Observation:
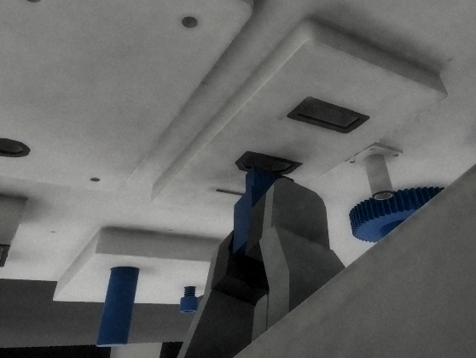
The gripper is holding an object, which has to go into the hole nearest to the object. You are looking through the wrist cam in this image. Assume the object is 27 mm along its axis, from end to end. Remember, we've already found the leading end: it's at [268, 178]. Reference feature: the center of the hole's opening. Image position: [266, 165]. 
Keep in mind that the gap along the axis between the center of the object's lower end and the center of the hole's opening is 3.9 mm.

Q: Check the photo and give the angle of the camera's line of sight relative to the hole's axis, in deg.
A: 65 deg
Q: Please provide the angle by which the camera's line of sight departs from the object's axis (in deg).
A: 52 deg
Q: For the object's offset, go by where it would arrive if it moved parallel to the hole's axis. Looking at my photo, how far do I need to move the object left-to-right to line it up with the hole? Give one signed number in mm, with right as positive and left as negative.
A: -1 mm
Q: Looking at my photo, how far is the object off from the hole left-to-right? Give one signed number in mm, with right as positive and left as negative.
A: +1 mm
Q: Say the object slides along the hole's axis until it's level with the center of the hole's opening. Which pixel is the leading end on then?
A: [268, 168]
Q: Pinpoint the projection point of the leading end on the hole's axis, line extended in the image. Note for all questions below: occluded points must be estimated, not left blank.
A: [266, 175]
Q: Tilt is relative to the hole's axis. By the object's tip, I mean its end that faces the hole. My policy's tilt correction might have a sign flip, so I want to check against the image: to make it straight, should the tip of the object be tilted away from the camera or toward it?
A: The tip should be tilted toward the camera.
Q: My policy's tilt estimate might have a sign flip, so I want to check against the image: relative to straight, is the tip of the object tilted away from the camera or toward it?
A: The tip is tilted away from the camera.
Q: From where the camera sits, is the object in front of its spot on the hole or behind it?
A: behind
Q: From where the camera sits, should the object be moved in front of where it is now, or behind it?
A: in front
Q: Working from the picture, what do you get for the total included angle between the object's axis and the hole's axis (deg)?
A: 15 deg
